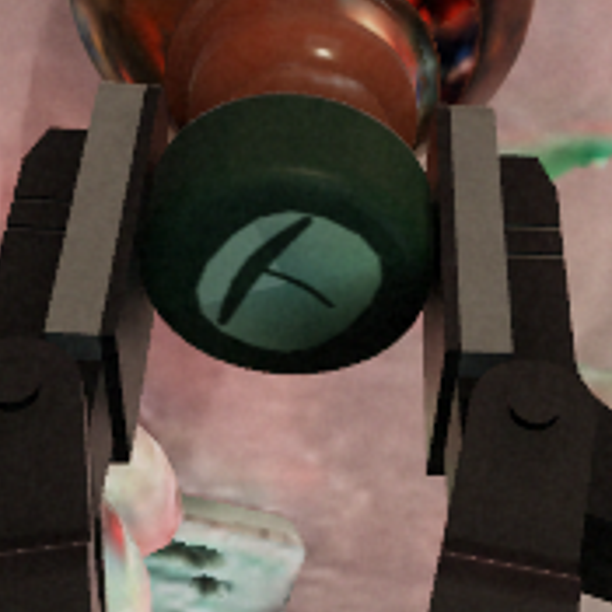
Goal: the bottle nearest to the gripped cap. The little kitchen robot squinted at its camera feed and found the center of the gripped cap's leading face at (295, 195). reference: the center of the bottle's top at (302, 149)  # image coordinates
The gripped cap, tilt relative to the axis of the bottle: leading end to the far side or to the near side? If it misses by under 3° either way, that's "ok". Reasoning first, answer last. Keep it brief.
Leading end at (295, 195)
10 mm back along its center line: (292, 252)
If it were straight, that would be at (293, 249)
The difference has a component of 3.0 px to the far side
At about 7.39 px/mm, that's 3.0 / 7.39 = 0.4 mm
Its rear end leans asin(0.4 / 10) = 2° that way, so its leading end points to the near side
Answer: ok
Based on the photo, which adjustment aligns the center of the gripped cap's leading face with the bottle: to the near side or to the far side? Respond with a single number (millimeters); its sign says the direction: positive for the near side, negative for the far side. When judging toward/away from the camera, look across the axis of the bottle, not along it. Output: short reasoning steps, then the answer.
Leading end at (295, 195), bottle at (302, 149)
Gap along the axis ≈ 1.8 mm
Pushed straight on, it lands at (296, 186)
Its miss has a component of 37.2 px to the far side
Scale that way ≈ 7.34 px/mm
Offset = 37.2 / 7.34 = 5.1 mm
Answer: +5.1
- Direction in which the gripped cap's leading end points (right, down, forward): [-0.07, -0.63, 0.77]
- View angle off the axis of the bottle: 34°
